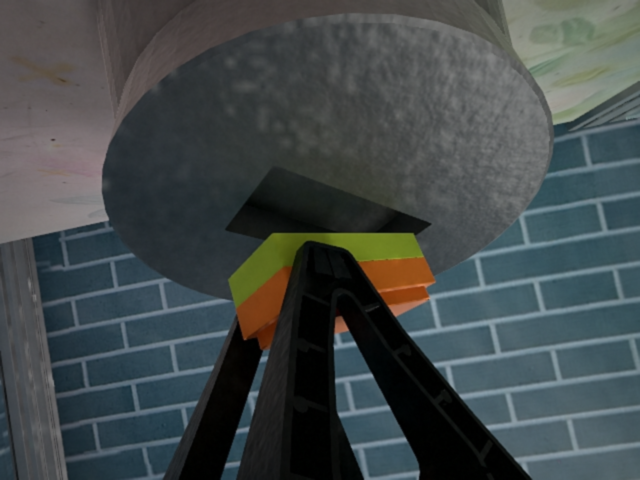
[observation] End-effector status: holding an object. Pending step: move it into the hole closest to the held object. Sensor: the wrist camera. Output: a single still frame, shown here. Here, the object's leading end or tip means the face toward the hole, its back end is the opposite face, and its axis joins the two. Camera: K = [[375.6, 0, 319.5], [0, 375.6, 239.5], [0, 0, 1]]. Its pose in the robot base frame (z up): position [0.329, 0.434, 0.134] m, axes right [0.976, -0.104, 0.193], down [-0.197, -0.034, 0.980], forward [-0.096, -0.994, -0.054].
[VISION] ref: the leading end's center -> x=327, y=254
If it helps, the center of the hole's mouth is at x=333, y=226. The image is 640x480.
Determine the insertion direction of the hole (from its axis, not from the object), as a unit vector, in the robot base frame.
[0.00, -0.49, -0.87]

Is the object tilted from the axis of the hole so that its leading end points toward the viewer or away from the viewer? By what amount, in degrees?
Toward, 11 degrees

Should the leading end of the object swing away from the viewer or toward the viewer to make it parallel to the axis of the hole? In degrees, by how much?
Away, 11 degrees

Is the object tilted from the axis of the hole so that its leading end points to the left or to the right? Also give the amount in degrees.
Left, 11 degrees

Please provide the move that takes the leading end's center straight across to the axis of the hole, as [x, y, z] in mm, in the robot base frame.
[3.3, -0.3, 0.2]
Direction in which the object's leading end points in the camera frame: [-0.32, -0.87, 0.36]
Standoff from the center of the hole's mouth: 11.2 mm
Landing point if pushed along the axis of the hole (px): x=323, y=228
